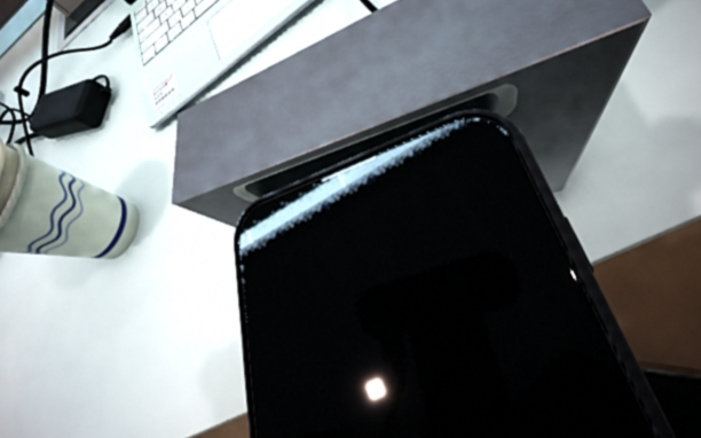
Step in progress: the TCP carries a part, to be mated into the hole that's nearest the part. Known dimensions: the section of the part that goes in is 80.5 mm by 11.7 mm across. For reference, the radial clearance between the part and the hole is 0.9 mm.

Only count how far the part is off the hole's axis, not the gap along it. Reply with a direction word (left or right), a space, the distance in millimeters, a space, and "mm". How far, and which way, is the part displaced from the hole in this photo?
left 2.4 mm

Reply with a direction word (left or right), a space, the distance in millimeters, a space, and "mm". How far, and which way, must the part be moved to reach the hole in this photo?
right 2.4 mm

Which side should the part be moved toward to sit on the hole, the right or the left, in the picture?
right

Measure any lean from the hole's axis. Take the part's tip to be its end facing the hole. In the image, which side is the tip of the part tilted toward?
Left

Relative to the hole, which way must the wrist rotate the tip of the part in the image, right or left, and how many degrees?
Right, 4 degrees

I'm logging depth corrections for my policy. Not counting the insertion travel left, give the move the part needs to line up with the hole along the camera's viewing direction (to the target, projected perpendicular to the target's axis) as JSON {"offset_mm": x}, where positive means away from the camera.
{"offset_mm": 8.6}

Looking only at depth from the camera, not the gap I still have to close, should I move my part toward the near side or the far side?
Toward the far side.
